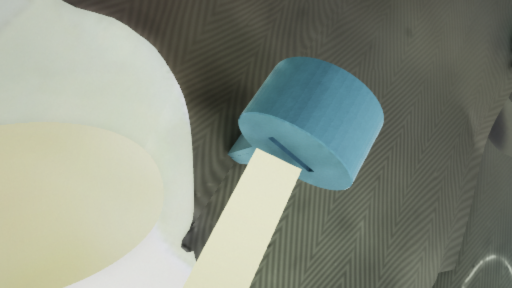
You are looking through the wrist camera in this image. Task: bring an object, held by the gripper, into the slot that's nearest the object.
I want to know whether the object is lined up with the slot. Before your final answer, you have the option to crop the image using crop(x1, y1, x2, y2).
crop(150, 58, 380, 288)
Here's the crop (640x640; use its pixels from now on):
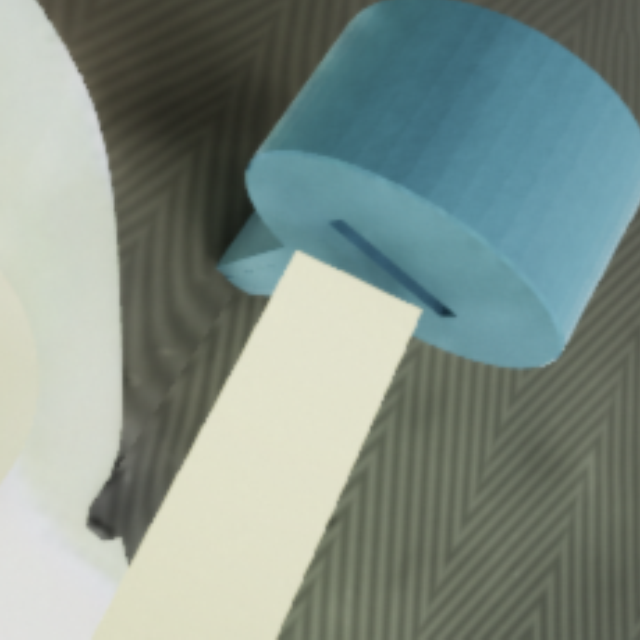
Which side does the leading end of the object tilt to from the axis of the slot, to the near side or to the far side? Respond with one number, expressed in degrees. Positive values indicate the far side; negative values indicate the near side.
4
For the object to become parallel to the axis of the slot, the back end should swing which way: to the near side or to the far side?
far side
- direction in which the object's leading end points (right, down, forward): [0.44, -0.82, 0.37]
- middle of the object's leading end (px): (358, 280)
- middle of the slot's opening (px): (392, 269)
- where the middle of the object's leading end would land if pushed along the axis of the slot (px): (372, 257)
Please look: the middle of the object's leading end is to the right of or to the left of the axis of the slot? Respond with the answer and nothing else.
left
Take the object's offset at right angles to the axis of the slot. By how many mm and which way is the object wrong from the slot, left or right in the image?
4 mm left
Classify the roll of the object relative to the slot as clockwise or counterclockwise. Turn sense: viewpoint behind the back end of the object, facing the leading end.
counterclockwise
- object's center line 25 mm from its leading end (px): (297, 405)
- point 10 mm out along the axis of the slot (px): (364, 315)
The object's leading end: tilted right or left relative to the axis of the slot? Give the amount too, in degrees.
6° left
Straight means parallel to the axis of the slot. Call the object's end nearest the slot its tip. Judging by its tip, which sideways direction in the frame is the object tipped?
Left
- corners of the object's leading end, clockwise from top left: (296, 249), (422, 309), (420, 312), (295, 252)
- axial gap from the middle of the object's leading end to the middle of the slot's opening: 0.5 cm
